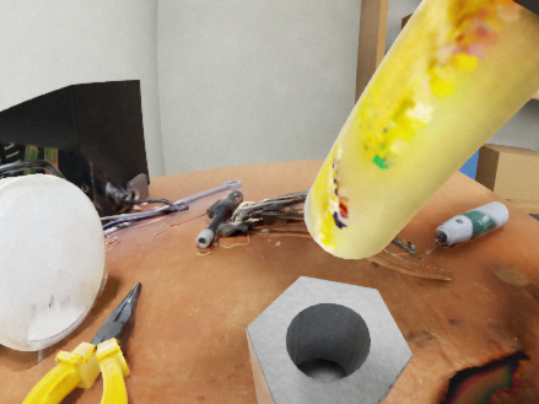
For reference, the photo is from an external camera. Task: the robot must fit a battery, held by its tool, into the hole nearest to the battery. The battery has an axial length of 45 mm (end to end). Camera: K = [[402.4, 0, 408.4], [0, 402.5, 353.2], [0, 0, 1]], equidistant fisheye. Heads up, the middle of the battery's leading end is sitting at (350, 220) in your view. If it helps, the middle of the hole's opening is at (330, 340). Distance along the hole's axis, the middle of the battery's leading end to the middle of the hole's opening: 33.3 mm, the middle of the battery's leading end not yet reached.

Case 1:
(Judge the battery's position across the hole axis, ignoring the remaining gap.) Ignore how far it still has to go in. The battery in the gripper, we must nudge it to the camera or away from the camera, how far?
To the camera, 0.9 mm.

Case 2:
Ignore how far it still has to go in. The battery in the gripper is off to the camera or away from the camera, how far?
Away from the camera, 0.9 mm.

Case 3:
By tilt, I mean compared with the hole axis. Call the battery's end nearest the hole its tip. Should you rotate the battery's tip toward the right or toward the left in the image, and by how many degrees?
Toward the right, 14°

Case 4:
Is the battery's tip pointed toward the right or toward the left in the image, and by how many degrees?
Toward the left, 14°

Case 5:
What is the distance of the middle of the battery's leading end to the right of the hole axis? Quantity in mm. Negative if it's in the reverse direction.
-1.4

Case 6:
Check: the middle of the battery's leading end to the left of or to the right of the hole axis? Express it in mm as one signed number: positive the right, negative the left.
-1.4

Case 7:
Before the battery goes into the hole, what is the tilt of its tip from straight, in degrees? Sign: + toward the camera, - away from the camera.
-8°

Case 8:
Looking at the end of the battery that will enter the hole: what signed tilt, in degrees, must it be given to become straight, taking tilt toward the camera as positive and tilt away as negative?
8°

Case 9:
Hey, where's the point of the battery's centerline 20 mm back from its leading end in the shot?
(421, 123)

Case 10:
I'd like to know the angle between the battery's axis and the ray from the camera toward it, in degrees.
41

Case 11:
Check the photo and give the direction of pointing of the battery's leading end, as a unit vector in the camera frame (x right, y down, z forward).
[-0.48, 0.27, 0.83]

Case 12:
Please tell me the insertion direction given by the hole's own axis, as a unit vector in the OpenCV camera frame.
[-0.28, 0.45, 0.85]

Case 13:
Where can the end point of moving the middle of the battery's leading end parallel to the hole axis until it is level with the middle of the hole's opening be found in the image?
(324, 335)
